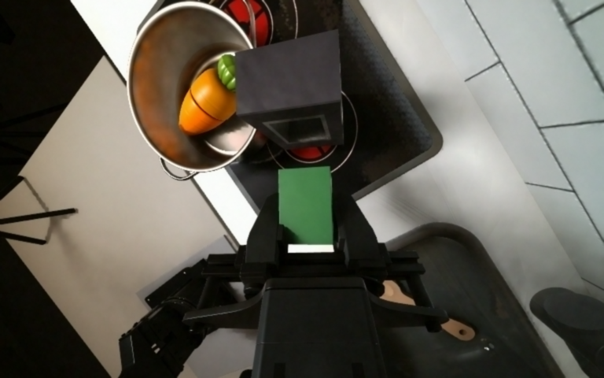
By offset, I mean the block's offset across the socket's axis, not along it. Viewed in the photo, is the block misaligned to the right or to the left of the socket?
Right
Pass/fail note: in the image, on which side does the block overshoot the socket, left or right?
Right
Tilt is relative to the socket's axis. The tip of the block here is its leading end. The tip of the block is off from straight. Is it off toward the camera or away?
away
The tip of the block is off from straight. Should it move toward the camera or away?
toward
